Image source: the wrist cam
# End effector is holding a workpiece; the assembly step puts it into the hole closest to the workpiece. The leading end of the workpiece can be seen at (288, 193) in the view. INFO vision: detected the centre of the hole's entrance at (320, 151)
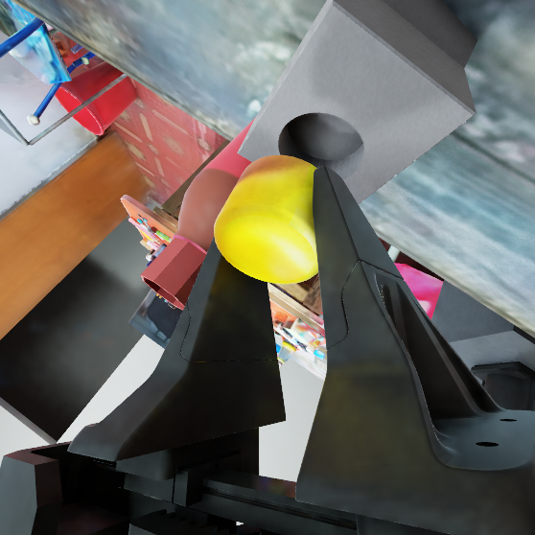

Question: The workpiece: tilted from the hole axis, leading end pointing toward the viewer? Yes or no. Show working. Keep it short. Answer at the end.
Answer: If it were straight, the workpiece would be seen about 48° from end-on
It's seen about 42° from end-on
Its tail end leans 48 - 42 = 6° toward the viewer, so its leading end points away from the viewer
Answer: No
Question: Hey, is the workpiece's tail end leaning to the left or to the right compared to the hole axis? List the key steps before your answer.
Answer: Leading end at (288, 193)
20 mm back along its center line: (272, 235)
If it were straight, that would be at (273, 239)
The difference has a component of 1.7 px to the left
At about 3.28 px/mm, that's 1.7 / 3.28 = 0.5 mm
Its tail end leans asin(0.5 / 20) = 1° that way, so its leading end points to the right
Answer: Left
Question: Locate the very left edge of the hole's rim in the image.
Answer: (278, 139)
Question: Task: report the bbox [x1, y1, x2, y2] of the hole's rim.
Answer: [278, 112, 364, 182]
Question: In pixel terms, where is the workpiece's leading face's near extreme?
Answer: (298, 155)
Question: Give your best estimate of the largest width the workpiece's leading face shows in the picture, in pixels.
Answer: 96 px
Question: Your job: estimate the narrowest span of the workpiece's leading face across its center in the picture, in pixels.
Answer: 71 px
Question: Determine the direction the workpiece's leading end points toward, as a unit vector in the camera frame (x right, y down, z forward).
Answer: [0.22, -0.66, 0.72]
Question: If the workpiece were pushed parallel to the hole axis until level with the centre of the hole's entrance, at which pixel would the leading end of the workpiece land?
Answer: (303, 144)
